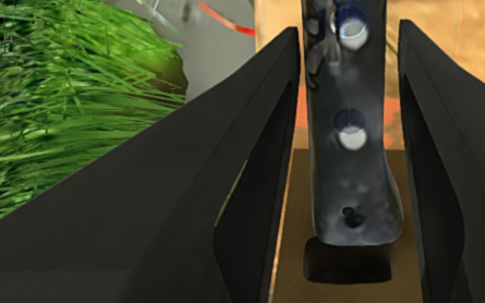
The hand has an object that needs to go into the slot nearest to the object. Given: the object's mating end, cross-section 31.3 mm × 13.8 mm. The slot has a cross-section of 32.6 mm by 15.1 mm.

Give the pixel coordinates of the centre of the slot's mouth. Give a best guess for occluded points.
[349, 258]
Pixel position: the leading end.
[351, 235]
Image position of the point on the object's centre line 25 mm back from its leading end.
[358, 178]
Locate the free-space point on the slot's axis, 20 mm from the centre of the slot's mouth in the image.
[351, 229]
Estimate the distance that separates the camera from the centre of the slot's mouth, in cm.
17.1 cm
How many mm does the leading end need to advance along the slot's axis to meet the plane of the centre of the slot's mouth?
12 mm
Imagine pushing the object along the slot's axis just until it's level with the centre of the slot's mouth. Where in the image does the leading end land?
[350, 252]
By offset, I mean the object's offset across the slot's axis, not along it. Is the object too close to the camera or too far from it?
Too far
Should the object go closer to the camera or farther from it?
Closer
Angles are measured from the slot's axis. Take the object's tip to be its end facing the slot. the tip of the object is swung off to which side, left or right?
left
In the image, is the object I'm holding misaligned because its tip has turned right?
No
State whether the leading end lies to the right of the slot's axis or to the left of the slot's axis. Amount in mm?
0 mm
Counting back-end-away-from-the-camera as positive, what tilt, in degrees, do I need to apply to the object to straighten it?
-12 degrees
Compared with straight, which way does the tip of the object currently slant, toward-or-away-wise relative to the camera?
Toward the camera
